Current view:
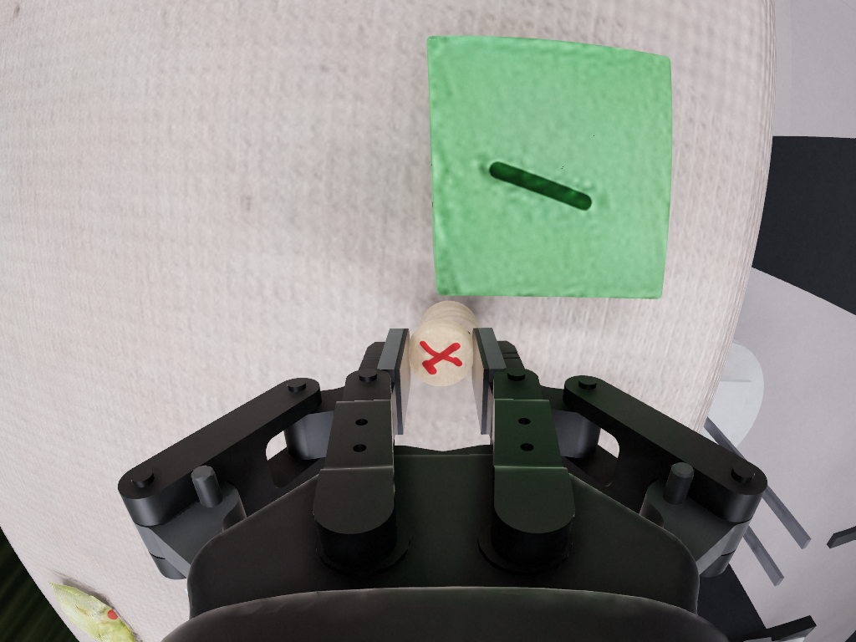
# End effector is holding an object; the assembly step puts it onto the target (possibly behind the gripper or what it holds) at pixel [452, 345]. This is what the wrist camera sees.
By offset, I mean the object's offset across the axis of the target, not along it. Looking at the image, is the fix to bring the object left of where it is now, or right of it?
The fix is to bring it right.

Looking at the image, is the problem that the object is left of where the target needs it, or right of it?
It's left of it.

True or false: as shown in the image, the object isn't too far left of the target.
False

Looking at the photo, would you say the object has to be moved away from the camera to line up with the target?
Yes

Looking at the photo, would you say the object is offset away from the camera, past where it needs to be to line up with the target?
No

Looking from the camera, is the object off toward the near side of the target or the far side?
Near side
